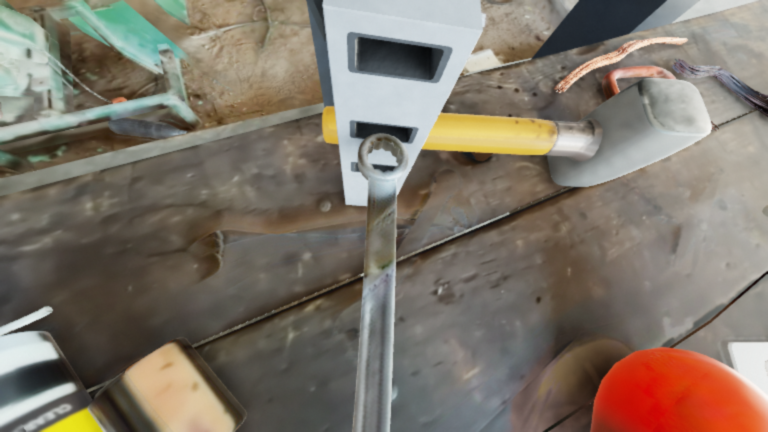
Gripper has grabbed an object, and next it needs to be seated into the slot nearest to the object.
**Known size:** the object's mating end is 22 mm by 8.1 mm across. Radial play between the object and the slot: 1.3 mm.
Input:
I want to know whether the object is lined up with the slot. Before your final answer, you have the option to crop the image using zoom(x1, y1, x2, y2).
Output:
zoom(270, 60, 520, 310)
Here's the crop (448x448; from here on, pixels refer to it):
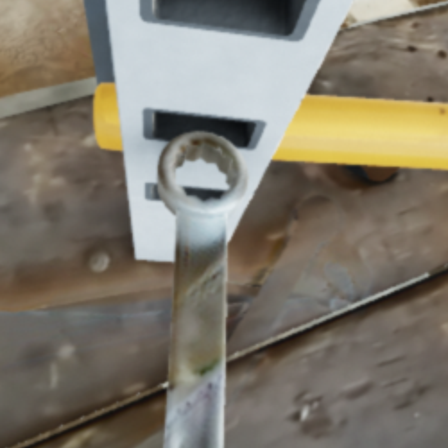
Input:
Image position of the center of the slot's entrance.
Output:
(202, 130)
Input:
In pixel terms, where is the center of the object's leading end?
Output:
(202, 139)
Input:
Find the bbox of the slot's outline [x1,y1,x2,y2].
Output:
[152, 111, 257, 147]
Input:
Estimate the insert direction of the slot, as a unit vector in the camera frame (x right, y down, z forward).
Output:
[0.04, -0.97, 0.26]
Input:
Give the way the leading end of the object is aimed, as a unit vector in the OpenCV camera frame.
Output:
[0.05, -0.96, 0.28]
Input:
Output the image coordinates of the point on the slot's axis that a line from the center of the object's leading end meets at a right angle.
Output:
(202, 131)
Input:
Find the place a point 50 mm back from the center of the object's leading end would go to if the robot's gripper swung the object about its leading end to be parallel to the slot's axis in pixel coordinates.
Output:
(193, 337)
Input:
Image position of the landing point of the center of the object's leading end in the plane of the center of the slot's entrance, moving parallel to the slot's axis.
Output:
(202, 138)
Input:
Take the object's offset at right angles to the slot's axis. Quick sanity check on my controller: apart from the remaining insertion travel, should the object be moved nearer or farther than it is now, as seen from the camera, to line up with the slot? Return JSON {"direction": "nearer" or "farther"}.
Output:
{"direction": "nearer"}
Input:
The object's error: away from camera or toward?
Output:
Away from the camera.
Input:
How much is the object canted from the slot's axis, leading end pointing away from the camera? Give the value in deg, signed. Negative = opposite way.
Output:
1.1
